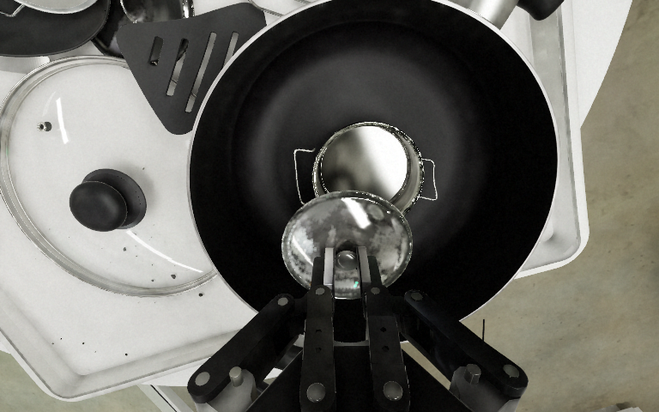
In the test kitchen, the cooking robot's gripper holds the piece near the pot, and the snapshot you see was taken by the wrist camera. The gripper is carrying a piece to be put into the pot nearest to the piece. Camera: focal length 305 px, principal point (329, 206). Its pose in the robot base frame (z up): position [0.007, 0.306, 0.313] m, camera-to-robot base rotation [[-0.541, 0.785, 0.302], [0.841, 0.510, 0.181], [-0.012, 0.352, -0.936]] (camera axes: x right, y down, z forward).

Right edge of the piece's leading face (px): (412, 237)
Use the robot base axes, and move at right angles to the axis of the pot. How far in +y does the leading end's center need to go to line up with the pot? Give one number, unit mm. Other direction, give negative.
-3.1
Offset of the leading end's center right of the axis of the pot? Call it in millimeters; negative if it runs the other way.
-21.2
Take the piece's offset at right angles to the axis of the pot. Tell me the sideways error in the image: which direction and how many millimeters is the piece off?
Left, 21.2 mm
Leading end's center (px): (346, 248)
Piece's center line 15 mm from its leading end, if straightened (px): (347, 260)
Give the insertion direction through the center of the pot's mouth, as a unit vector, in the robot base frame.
[0.00, 0.00, -1.00]
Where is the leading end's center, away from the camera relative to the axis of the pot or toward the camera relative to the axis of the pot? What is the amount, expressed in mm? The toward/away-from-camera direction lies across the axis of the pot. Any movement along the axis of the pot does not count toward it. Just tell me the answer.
Away, 26.3 mm
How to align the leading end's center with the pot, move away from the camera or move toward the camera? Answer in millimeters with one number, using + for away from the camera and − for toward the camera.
-26.3
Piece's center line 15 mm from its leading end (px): (348, 262)
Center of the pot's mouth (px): (370, 205)
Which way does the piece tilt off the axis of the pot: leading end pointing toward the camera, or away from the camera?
Toward
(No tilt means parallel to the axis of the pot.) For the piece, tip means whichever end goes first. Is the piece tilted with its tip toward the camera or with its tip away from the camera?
It's tilted 6° with its tip toward the camera.
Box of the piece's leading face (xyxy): [281, 189, 412, 297]
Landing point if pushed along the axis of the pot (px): (346, 245)
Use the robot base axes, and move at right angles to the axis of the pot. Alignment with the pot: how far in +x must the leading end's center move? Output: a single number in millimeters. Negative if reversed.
-33.6
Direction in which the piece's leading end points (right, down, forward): [0.00, -0.45, 0.89]
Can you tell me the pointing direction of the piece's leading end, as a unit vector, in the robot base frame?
[-0.08, -0.07, -0.99]
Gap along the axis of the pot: 4.9 mm
